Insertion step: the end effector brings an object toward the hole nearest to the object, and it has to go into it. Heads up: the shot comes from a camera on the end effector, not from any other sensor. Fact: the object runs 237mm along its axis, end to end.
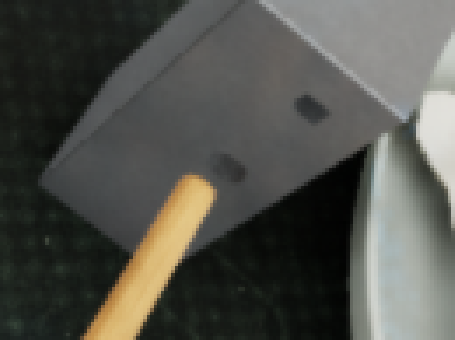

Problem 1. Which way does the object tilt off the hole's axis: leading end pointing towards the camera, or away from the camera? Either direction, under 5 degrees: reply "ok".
ok
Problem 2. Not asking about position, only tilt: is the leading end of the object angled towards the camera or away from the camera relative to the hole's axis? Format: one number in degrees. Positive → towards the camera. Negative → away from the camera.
0
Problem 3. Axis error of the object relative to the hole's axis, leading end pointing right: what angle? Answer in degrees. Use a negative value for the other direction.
-1
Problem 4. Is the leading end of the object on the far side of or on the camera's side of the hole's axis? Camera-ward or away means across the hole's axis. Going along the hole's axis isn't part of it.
Camera's side
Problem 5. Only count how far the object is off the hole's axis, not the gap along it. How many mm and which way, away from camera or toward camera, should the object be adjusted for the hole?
7 mm away from the camera.
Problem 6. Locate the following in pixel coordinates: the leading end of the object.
[200, 184]
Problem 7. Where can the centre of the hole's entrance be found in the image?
[227, 168]
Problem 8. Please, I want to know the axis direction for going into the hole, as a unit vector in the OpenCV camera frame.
[0.44, -0.74, 0.51]
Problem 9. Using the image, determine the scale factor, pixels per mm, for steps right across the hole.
6.9
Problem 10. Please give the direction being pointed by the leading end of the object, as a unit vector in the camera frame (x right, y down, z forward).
[0.43, -0.74, 0.52]
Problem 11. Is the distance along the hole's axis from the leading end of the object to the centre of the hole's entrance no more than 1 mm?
No
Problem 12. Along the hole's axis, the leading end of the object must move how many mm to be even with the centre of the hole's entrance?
9 mm
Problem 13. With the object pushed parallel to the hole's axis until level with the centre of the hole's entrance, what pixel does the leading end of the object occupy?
[228, 137]
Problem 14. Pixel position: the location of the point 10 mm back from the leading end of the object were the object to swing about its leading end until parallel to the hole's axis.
[167, 239]
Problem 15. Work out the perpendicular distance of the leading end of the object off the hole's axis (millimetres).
7
